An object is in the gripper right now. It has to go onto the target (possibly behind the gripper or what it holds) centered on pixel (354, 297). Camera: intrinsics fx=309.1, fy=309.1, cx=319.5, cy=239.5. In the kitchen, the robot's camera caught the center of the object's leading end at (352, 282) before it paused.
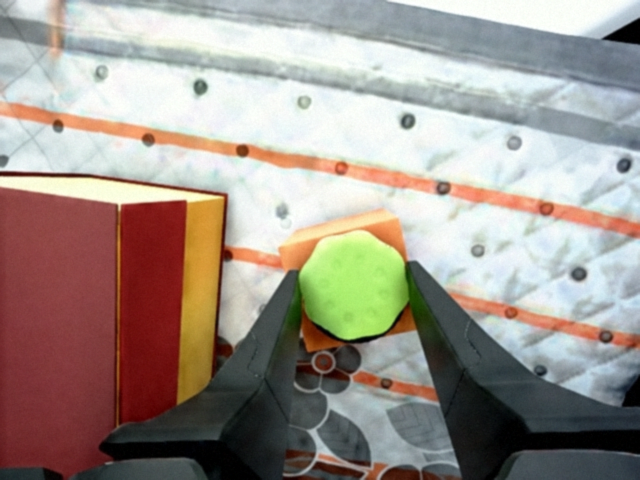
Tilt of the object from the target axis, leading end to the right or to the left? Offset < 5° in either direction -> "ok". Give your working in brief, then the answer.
Leading end at (352, 282)
10 mm back along its center line: (353, 289)
If it were straight, that would be at (353, 290)
The difference has a component of 0.0 px to the left
At about 2.46 px/mm, that's 0.0 / 2.46 = 0.0 mm
Its tail end leans asin(0.0 / 10) = 0° that way
Answer: ok
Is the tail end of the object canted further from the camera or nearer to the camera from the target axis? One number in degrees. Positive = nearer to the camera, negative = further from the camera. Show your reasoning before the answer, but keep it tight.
If it were straight, the object would be seen about 18° from end-on
It's seen about 17° from end-on
Its tail end leans 18 - 17 = 1° nearer to the camera, so its leading end points further from the camera
Answer: 1
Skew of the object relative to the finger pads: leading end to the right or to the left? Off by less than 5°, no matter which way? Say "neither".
neither
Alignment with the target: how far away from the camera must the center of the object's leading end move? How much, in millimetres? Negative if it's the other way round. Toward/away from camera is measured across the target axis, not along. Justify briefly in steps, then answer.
Leading end at (352, 282), target at (354, 297)
Gap along the axis ≈ 2.3 mm
Pushed straight on, it lands at (352, 280)
Its miss has a component of 17.2 px nearer to the camera
Scale that way ≈ 2.12 px/mm
Offset = 17.2 / 2.12 = 8.1 mm
Answer: 8.1
